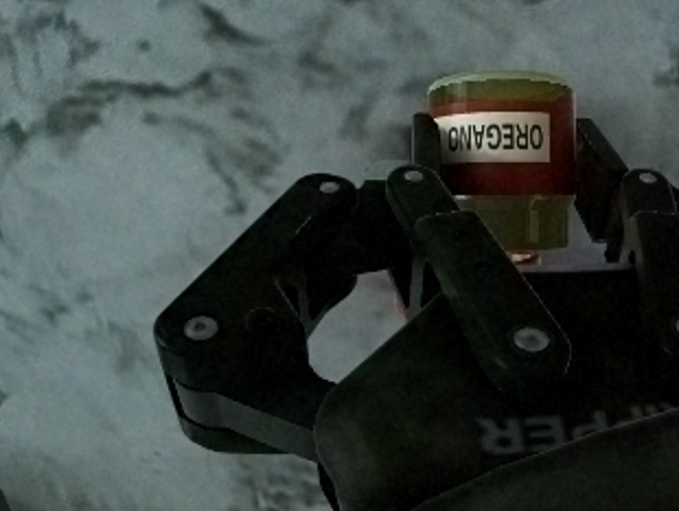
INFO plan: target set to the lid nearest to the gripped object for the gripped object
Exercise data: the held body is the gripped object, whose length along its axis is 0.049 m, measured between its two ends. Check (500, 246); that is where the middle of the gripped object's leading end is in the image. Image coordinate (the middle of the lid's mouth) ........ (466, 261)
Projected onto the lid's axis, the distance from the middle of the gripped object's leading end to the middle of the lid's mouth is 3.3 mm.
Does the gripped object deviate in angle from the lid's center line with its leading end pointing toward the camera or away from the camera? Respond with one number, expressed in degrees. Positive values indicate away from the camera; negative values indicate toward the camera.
-1

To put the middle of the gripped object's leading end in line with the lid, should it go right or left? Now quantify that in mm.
left, 11 mm

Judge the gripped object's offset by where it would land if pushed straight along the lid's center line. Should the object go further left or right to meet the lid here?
left

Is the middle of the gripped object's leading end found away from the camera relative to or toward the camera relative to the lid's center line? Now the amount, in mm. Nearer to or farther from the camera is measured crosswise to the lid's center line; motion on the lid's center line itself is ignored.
Can't tell exactly from this view: probably between 13 mm toward and 9 mm away. I'd look again from closer, or from another side.

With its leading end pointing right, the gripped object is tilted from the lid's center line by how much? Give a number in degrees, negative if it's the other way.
-6
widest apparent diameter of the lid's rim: 137 px
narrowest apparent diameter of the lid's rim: 17 px
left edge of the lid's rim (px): (398, 267)
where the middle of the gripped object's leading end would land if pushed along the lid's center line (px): (502, 257)
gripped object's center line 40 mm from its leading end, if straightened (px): (485, 112)
